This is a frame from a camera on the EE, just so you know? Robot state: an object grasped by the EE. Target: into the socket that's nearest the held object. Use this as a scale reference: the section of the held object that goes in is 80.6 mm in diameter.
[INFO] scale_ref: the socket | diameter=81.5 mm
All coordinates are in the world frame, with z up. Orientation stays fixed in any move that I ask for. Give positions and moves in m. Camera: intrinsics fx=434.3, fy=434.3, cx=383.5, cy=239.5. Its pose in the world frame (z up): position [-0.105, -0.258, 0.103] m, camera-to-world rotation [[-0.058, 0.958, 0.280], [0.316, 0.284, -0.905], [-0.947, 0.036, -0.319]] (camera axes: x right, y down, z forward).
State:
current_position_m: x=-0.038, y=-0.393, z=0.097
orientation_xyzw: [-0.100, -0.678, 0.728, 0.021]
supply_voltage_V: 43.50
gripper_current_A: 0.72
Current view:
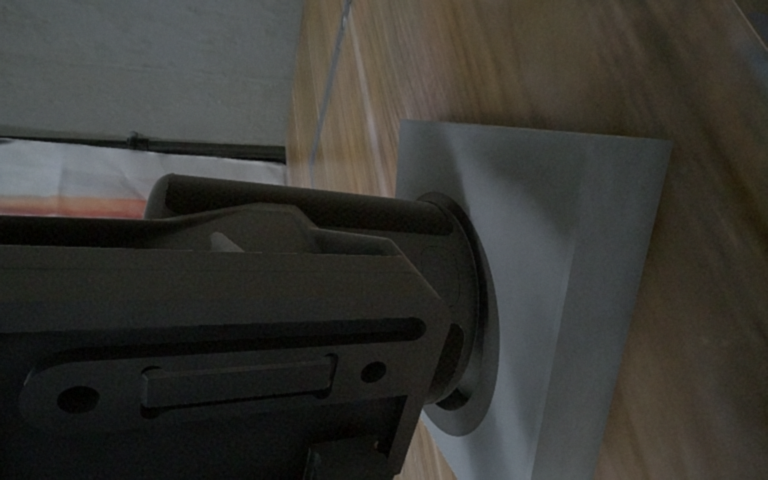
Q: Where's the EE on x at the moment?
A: -0.038 m

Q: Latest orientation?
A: [-0.100, -0.678, 0.728, 0.021]
